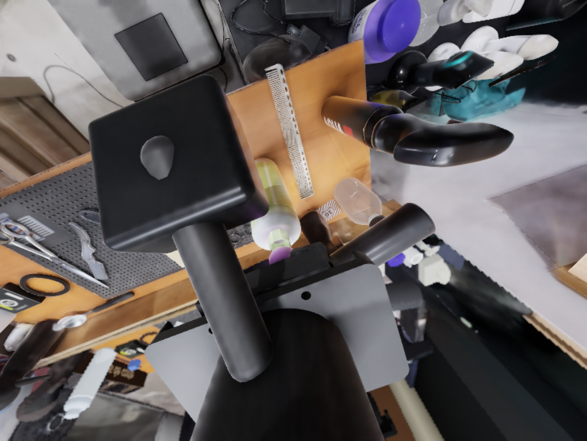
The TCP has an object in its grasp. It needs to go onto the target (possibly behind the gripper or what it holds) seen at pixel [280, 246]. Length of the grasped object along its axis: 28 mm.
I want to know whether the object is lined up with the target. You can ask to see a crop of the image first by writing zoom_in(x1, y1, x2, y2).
zoom_in(220, 210, 320, 310)
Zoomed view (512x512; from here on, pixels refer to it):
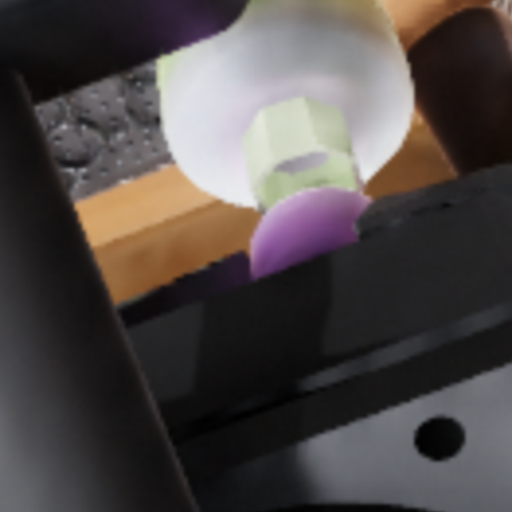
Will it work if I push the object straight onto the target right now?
No. Tilt the object's back end 7° away from the camera, pivoting on its leading end. Move the object 8.8 mm toward the camera. Then guide it straight on.
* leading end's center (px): (321, 241)
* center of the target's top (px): (308, 189)
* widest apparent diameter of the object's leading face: 143 px
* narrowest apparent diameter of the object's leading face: 110 px
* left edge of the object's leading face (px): (251, 258)
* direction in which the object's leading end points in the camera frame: [-0.17, -0.48, 0.86]
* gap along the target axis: 5.8 mm
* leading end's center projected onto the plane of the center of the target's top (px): (317, 220)
